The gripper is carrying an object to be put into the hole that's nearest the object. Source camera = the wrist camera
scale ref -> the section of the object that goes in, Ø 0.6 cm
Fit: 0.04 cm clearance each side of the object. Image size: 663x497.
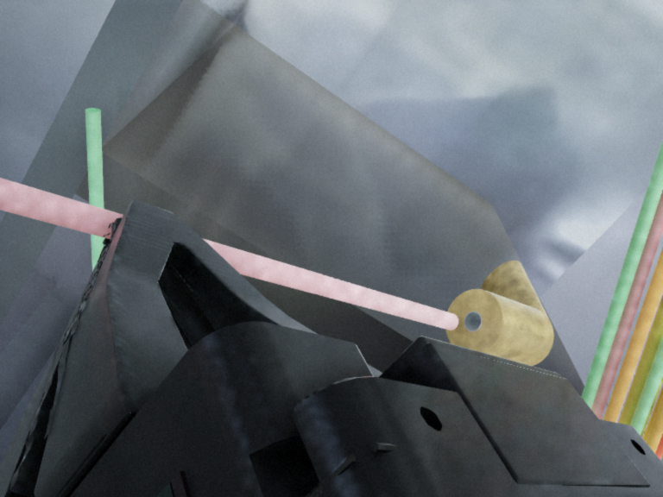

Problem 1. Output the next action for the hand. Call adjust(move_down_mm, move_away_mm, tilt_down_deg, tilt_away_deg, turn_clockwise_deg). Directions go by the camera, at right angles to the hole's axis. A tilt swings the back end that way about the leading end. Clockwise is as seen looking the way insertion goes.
adjust(-2.3, -1.6, 0, 0, 0)

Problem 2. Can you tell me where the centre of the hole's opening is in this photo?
(472, 321)

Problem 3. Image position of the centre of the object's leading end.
(451, 321)

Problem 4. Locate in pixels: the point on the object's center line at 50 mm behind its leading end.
(358, 295)

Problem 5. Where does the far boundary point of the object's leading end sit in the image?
(444, 320)

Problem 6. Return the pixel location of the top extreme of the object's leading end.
(453, 313)

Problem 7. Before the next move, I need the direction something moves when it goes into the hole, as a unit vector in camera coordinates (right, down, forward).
[0.68, 0.23, 0.69]

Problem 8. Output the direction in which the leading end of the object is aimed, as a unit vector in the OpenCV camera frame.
[0.68, 0.24, 0.69]

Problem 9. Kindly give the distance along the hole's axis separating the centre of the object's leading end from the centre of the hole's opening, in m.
0.0106 m

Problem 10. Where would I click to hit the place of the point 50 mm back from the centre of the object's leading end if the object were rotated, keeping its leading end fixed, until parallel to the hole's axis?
(358, 296)

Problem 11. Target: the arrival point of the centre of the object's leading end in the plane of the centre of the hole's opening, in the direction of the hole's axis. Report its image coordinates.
(467, 326)

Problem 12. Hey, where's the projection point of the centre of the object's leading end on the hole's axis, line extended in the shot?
(456, 316)
